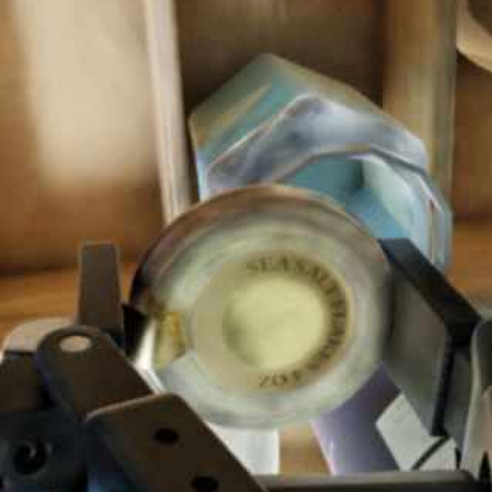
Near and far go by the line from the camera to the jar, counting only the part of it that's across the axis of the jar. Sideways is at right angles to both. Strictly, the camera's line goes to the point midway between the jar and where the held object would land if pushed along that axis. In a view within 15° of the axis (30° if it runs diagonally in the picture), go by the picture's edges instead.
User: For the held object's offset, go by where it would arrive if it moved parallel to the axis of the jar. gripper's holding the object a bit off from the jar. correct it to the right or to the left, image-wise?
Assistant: to the right
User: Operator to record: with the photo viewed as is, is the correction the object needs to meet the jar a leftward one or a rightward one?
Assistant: Rightward
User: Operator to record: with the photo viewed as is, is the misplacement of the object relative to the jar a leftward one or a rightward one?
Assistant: Leftward
